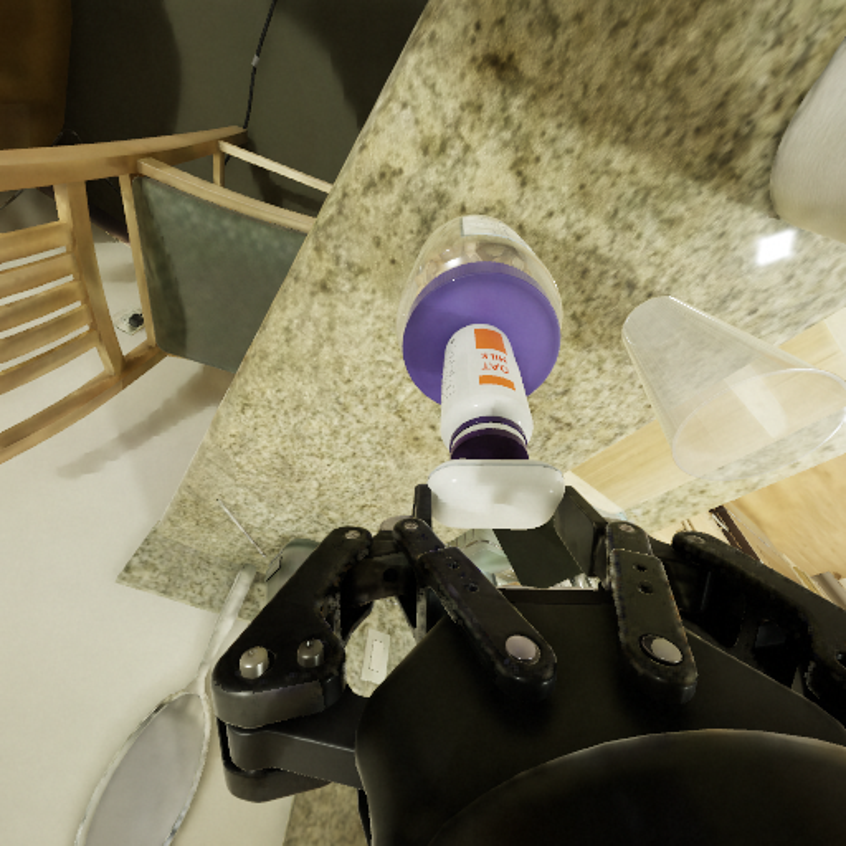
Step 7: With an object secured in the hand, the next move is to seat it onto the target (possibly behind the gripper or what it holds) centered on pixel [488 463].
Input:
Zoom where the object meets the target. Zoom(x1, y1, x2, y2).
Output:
zoom(370, 390, 550, 570)
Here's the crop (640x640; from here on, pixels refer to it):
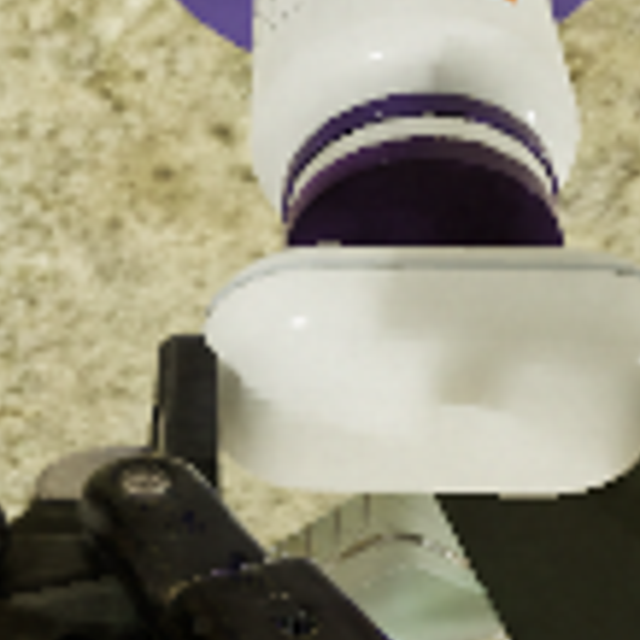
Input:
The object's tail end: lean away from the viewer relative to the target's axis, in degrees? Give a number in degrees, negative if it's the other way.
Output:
9
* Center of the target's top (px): (422, 261)
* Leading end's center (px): (429, 314)
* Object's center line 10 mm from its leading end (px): (436, 381)
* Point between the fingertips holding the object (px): (429, 389)
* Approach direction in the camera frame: [0.06, -0.65, 0.76]
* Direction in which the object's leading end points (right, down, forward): [0.03, -0.76, 0.65]
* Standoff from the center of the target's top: 10 mm
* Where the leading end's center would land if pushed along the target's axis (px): (423, 261)
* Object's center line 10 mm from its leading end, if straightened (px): (435, 375)
